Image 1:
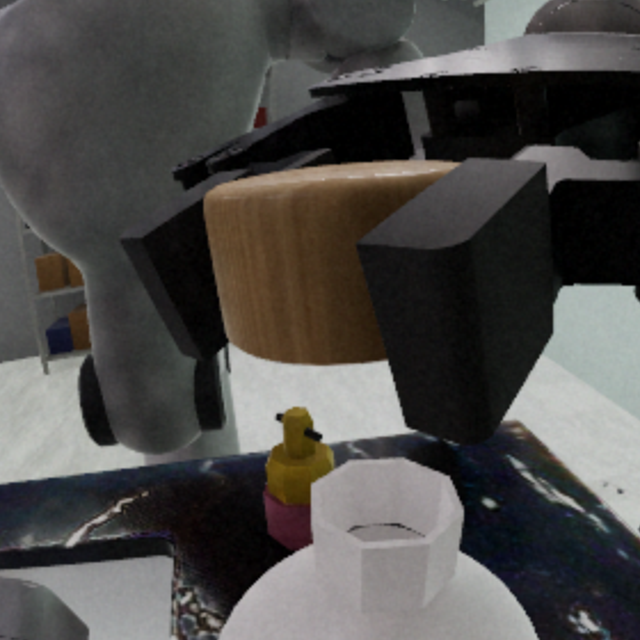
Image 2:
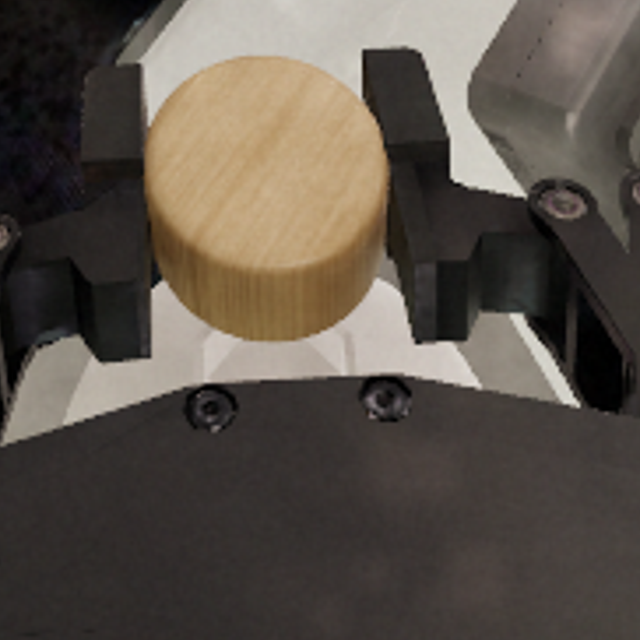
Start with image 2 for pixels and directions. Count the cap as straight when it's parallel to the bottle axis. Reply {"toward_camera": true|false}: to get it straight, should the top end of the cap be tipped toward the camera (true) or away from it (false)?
{"toward_camera": true}
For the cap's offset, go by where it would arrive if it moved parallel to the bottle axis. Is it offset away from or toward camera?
Away
